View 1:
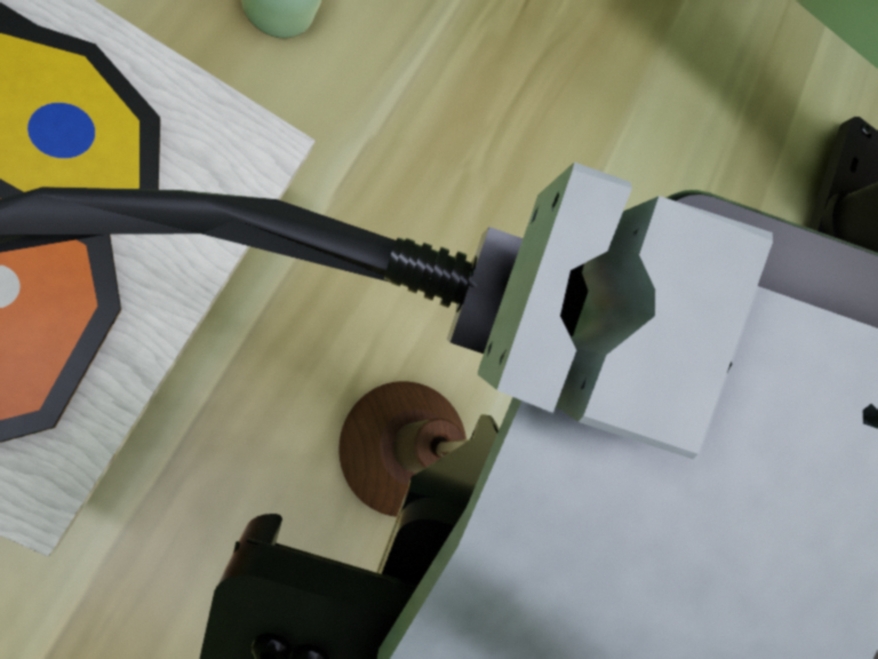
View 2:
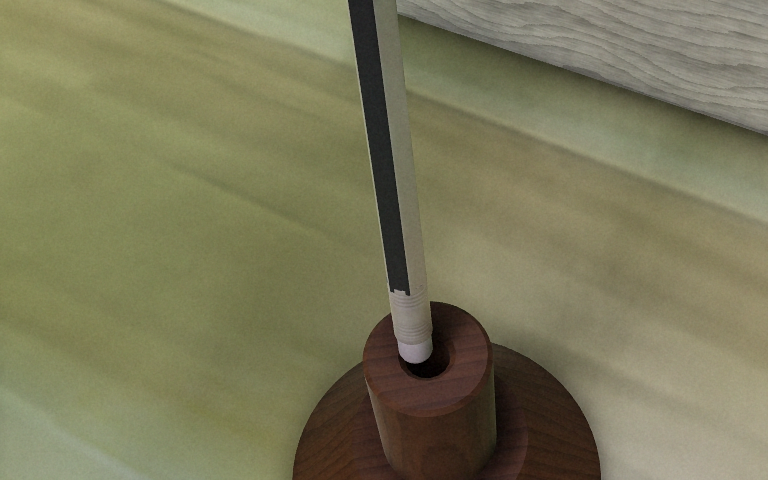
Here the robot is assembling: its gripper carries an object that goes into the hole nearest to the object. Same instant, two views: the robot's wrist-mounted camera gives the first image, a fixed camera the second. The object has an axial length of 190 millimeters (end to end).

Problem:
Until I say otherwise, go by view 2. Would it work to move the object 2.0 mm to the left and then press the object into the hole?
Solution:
No. That move goes the wrong way. Tilt the object's rear end 13° nearer to the camera, pivoting on its leading end. Shift the object 2.0 mm to the right. Then slide it straight in.

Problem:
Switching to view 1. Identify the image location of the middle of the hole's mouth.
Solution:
[440, 445]

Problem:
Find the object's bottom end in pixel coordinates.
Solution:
[442, 449]

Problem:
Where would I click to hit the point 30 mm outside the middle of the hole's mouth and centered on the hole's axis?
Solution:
[463, 443]

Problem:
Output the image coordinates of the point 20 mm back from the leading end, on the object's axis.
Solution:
[448, 449]

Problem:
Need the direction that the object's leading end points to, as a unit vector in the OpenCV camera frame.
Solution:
[-0.12, 0.18, 0.98]

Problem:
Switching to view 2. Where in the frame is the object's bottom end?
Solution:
[416, 353]

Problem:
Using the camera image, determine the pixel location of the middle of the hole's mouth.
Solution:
[426, 354]

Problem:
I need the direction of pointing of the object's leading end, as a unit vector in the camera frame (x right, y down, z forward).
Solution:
[0.11, 0.74, 0.67]

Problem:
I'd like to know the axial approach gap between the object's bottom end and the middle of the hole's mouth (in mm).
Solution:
1.6

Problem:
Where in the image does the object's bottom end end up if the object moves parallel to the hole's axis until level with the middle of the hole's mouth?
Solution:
[416, 356]

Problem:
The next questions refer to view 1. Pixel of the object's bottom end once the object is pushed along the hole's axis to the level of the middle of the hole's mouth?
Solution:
[441, 449]
